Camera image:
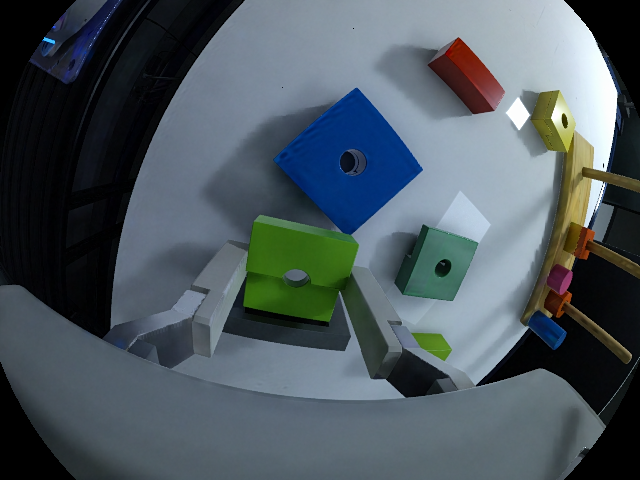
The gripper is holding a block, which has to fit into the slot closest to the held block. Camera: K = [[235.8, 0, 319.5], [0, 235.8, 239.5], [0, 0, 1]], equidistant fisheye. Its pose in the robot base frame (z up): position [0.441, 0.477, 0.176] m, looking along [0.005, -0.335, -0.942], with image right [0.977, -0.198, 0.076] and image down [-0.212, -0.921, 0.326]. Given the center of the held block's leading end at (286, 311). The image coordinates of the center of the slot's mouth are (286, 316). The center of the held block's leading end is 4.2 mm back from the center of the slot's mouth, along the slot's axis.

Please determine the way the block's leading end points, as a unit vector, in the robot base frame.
[-0.44, -0.90, 0.05]
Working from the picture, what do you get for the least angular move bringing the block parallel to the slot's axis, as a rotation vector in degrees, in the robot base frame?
[3, -1, 1]
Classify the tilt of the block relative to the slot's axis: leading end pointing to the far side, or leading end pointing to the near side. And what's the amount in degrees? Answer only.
near side, 2.9 degrees
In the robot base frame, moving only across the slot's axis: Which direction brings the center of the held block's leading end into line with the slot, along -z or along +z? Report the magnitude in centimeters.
+z, 0.01 cm
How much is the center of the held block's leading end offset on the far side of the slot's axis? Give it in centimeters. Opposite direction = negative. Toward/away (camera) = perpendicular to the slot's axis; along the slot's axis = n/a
0.01
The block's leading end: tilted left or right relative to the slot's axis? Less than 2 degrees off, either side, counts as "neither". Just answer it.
neither
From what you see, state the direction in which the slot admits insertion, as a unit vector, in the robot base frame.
[-0.42, -0.91, 0.00]
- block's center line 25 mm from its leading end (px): (294, 279)
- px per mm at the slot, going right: 1.5
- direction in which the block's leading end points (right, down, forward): [-0.24, 0.94, 0.25]
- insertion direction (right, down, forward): [-0.23, 0.93, 0.30]
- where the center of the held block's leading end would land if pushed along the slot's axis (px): (285, 315)
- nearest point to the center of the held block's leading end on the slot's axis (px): (287, 311)
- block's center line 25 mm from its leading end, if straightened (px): (293, 280)
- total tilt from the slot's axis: 3.0 degrees
